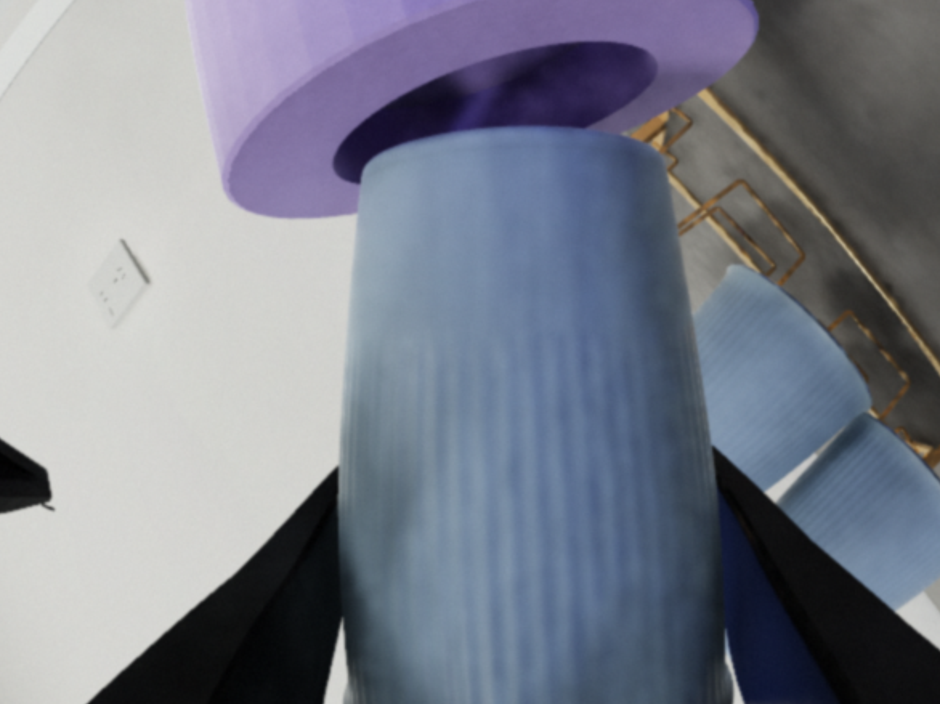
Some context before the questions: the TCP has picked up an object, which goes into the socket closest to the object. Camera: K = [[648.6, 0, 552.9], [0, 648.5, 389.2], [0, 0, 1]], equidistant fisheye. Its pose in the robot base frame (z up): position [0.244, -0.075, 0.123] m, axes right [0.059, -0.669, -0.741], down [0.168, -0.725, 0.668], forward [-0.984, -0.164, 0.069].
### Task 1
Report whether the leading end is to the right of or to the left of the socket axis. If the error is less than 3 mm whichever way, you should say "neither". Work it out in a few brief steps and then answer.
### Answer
Leading end at [513, 165], socket at [497, 121]
Gap along the axis ≈ 8.1 mm
Pushed straight in, it lands at [500, 127]
Its miss has a component of 1.5 px to the right
Scale that way ≈ 5.29 px/mm
Offset = 1.5 / 5.29 = 0.3 mm
Final answer: neither
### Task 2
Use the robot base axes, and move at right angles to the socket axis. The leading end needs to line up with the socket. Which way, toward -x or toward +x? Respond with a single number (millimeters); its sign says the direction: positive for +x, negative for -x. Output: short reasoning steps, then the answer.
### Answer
Move to the right ≈ -0.3 mm, along [0.05, -0.40, -0.91]
Move away from the viewer ≈ -4.3 mm, along [-1.00, -0.07, -0.03]
x: -0.3 × 0.05 + -4.3 × -1.0 = 4.3 mm
Final answer: 4.3
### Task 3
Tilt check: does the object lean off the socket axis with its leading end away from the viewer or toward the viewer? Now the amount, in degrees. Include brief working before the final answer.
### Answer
If it were straight, the object would be seen about 77° from end-on
It's seen about 77° from end-on
Its back end leans 77 - 77 = 0°
Final answer: 0 degrees
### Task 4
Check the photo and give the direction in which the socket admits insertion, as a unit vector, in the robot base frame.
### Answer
[-0.05, 0.91, -0.41]
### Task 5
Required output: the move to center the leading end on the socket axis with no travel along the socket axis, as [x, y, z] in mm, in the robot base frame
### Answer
[4.3, 0.4, 0.4]
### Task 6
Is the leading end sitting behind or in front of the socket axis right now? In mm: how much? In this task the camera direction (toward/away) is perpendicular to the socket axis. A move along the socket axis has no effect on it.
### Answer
behind, 4.3 mm
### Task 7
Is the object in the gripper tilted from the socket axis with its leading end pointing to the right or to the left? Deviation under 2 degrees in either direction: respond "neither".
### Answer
right
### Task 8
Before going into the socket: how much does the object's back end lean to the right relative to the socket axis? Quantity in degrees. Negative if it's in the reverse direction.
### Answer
-16
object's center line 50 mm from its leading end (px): [524, 424]
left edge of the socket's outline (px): [342, 179]
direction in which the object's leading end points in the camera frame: [-0.04, -0.99, -0.12]
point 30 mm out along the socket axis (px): [547, 271]
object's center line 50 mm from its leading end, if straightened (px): [594, 412]
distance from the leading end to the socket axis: 4.3 mm
